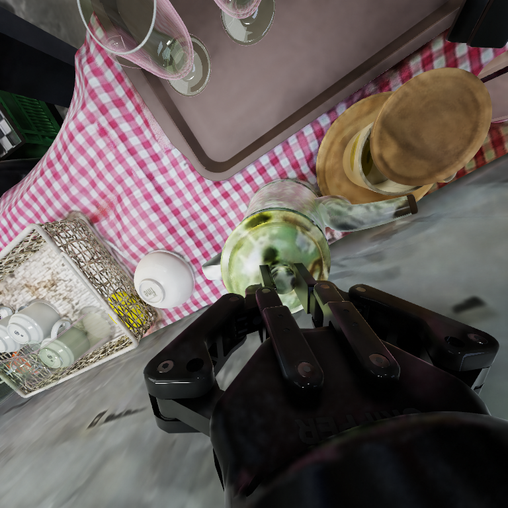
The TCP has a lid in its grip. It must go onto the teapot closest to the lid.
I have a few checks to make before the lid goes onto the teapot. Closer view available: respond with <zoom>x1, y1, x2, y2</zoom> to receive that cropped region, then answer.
<zoom>180, 130, 390, 340</zoom>
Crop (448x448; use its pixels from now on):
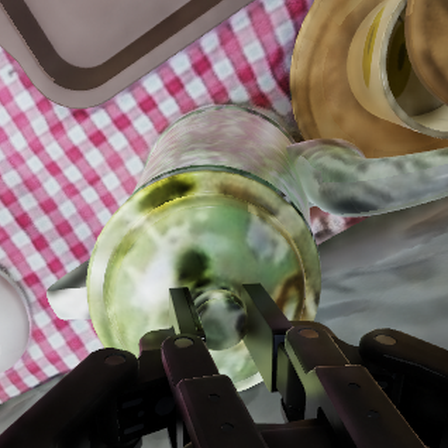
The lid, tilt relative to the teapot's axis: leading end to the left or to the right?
left
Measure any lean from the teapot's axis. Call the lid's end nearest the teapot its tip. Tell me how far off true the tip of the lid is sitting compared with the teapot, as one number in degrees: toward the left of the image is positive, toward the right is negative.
13.2°
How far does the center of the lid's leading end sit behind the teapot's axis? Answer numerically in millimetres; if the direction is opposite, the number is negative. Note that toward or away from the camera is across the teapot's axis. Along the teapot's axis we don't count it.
-0.3
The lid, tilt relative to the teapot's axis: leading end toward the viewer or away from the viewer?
away
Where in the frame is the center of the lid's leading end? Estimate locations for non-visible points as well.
x=204, y=290
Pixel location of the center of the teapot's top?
x=207, y=276
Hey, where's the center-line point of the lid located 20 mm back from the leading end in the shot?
x=213, y=310
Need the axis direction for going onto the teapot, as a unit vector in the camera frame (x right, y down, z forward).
[0.17, -0.36, 0.92]
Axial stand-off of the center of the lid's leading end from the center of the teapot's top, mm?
15.5 mm
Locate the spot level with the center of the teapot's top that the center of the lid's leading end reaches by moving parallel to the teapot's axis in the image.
x=207, y=276
